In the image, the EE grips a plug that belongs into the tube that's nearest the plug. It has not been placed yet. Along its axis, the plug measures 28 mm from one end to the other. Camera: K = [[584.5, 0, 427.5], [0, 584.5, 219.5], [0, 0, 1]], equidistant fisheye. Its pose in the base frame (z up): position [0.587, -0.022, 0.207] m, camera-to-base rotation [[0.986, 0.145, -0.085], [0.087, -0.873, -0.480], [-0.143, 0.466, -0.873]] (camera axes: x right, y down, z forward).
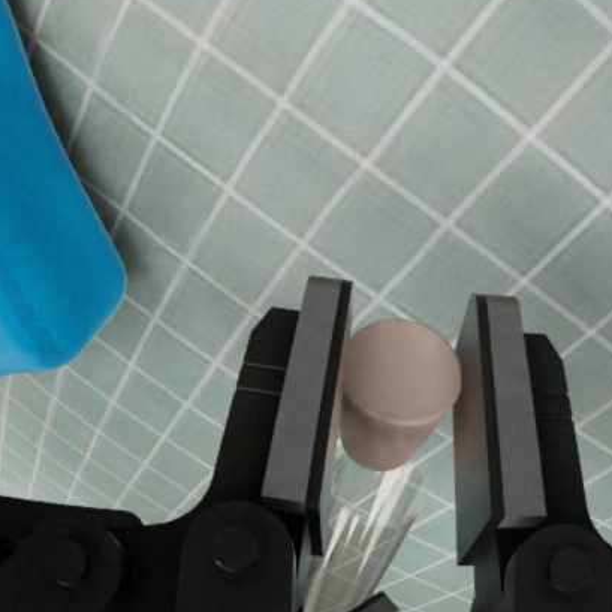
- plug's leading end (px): (379, 436)
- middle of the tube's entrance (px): (379, 482)
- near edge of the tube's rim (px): (366, 516)
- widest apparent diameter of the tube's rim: 87 px
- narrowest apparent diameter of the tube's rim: 69 px
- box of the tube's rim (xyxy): [336, 447, 421, 519]
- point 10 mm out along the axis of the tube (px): (390, 454)
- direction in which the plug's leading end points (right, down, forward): [-0.20, 0.69, 0.69]
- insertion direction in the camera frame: [-0.27, 0.83, 0.49]
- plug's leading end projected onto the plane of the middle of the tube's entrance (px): (374, 449)
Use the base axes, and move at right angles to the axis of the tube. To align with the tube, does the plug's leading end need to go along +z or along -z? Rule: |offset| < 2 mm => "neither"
+z
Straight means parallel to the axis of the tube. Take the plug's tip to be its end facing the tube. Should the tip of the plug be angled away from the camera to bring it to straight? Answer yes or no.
no
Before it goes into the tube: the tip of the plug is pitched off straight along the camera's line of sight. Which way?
Away from the lens
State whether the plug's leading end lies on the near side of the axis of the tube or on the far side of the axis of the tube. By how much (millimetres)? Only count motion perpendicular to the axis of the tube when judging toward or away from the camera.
far side, 7 mm
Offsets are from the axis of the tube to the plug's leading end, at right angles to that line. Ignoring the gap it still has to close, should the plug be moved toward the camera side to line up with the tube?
Yes
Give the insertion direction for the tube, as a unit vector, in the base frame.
[-0.19, -0.98, -0.01]
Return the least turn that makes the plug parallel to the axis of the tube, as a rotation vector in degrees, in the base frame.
[-14, 3, -1]
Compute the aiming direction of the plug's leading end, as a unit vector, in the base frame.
[-0.16, -0.95, -0.25]
